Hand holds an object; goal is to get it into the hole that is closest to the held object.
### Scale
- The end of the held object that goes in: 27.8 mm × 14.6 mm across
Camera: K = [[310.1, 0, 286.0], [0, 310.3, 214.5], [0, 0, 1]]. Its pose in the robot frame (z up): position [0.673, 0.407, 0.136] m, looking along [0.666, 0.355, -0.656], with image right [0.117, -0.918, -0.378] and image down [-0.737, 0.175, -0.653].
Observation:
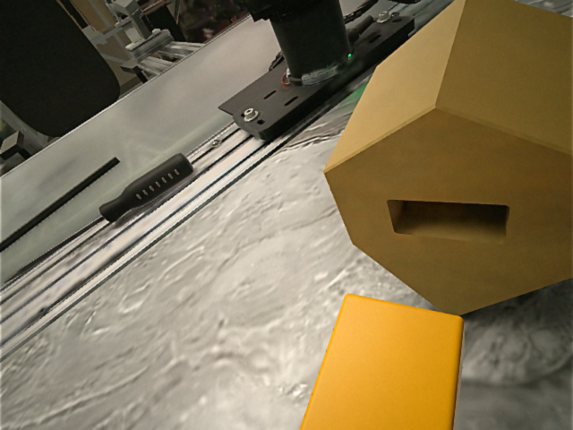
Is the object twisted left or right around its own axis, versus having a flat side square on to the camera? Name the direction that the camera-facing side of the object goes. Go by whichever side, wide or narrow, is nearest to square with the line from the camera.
Left
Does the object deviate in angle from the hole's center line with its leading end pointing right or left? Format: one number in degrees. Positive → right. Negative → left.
-1.1
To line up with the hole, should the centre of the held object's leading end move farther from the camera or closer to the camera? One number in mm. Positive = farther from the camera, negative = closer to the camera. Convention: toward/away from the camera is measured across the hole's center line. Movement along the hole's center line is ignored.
-7.4
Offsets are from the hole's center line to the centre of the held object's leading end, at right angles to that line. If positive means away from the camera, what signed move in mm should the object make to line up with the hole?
-7.4 mm
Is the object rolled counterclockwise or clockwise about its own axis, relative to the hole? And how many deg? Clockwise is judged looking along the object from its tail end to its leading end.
Counterclockwise, 0.3 degrees
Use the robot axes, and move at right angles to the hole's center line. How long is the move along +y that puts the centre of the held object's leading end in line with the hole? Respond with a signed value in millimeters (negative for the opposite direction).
-5.6
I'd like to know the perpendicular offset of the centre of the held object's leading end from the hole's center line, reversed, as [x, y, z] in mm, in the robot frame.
[-2.0, -5.6, 6.5]
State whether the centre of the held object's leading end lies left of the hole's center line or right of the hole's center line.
Left
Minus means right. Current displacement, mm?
4.7 mm
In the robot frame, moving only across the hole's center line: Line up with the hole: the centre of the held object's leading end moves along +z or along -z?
+z
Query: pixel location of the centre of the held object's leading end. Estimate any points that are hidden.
(402, 315)
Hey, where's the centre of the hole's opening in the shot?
(443, 221)
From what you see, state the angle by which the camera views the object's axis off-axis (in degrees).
66.7 degrees
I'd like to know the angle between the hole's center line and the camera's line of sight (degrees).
51.0 degrees
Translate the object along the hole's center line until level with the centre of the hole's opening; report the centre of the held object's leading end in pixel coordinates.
(422, 233)
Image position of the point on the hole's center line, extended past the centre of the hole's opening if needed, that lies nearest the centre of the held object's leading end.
(425, 309)
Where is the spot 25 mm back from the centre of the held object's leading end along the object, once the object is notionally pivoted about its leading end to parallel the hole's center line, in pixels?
(377, 422)
